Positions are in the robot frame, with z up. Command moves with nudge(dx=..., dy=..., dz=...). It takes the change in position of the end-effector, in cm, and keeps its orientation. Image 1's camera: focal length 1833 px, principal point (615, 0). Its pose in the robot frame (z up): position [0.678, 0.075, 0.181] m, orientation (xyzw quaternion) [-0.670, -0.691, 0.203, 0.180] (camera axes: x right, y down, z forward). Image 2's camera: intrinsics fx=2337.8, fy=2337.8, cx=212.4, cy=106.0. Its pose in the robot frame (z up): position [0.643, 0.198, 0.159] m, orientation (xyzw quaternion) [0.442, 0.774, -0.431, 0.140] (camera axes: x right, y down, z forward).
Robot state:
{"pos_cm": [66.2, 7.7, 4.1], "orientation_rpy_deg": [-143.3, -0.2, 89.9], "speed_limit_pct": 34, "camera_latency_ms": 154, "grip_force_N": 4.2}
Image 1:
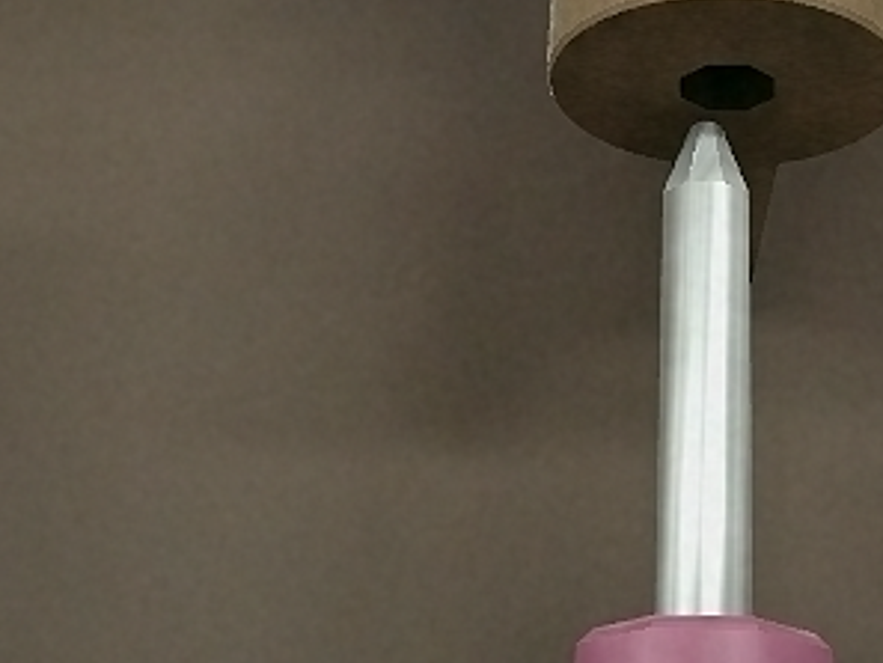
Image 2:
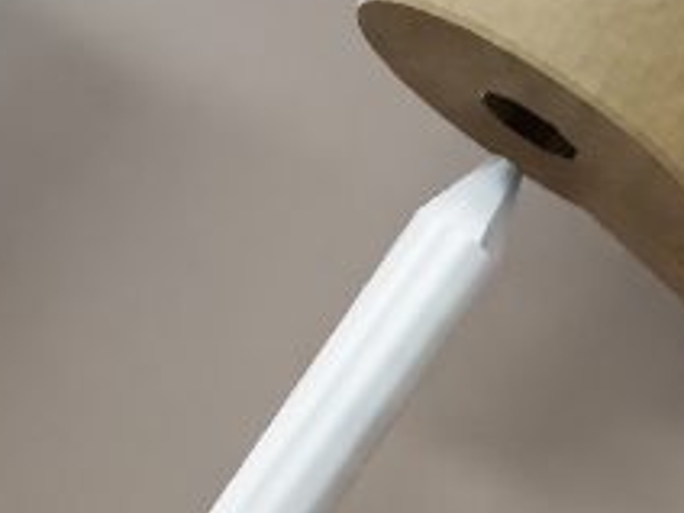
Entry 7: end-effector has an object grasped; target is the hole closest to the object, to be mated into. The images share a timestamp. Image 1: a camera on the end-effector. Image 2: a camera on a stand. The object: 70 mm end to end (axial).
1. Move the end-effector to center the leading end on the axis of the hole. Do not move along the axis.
nudge(dx=0.0, dy=0.2, dz=0.2)
